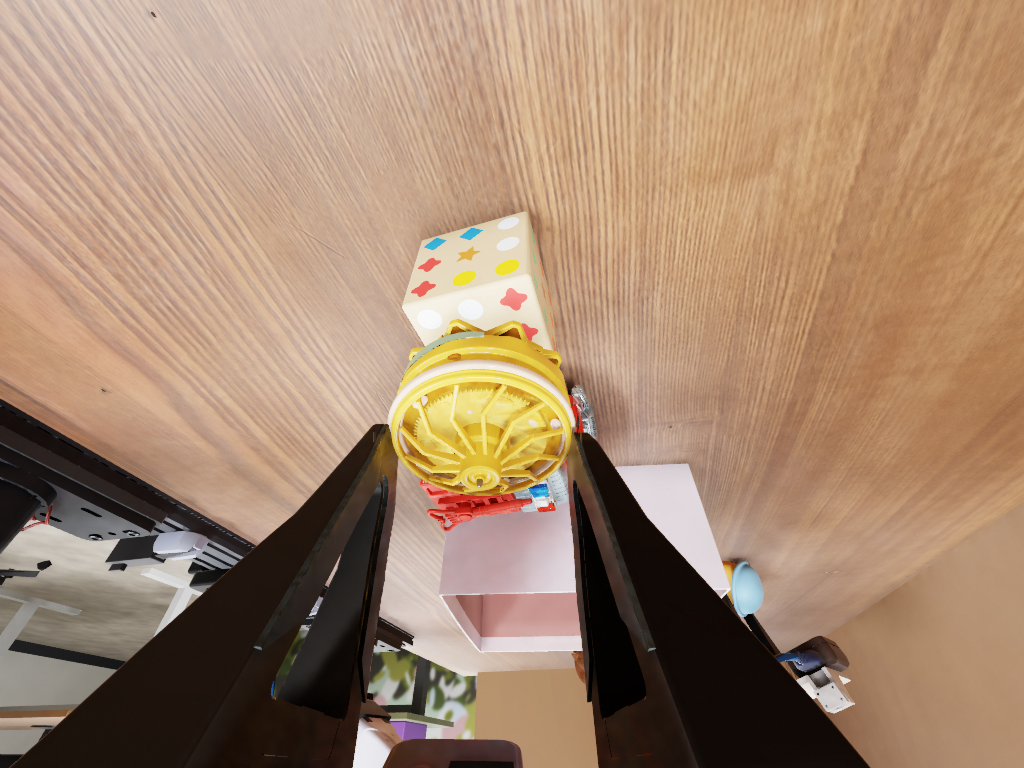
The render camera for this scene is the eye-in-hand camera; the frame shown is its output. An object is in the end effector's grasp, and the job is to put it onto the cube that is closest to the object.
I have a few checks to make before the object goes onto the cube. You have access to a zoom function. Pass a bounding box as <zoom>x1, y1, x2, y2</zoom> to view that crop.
<zoom>280, 120, 750, 590</zoom>
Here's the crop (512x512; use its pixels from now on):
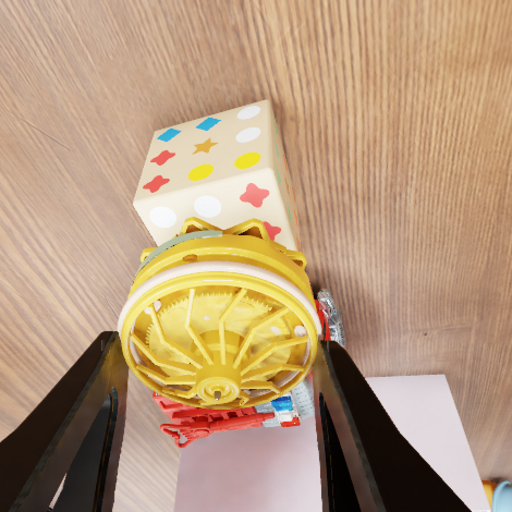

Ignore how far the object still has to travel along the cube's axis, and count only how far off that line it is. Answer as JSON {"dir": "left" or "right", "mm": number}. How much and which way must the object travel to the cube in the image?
{"dir": "left", "mm": 1.0}

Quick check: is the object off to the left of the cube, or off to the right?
It's off to the right.

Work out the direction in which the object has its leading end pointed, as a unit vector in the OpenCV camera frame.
[-0.01, -0.65, 0.76]

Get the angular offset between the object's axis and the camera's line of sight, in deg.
41 degrees

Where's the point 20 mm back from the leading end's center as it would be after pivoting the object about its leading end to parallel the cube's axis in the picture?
(221, 344)

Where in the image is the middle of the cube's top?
(224, 241)

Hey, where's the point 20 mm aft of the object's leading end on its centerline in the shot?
(221, 338)

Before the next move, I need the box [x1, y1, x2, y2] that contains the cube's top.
[131, 168, 304, 297]

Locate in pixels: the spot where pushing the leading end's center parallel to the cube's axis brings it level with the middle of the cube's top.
(229, 211)

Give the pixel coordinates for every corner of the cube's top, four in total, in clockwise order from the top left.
(131, 204), (272, 168), (304, 273), (187, 297)

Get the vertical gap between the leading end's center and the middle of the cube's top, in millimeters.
35.4 mm

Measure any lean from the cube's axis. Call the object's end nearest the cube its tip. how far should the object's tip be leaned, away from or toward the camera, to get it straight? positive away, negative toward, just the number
-6°

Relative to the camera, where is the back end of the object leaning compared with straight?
Toward the camera

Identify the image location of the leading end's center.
(224, 287)

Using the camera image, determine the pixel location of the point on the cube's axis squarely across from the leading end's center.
(219, 317)

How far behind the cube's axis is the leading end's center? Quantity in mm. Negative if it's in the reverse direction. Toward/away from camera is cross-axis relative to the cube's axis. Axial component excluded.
-13.9

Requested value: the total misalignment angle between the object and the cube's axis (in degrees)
6 degrees
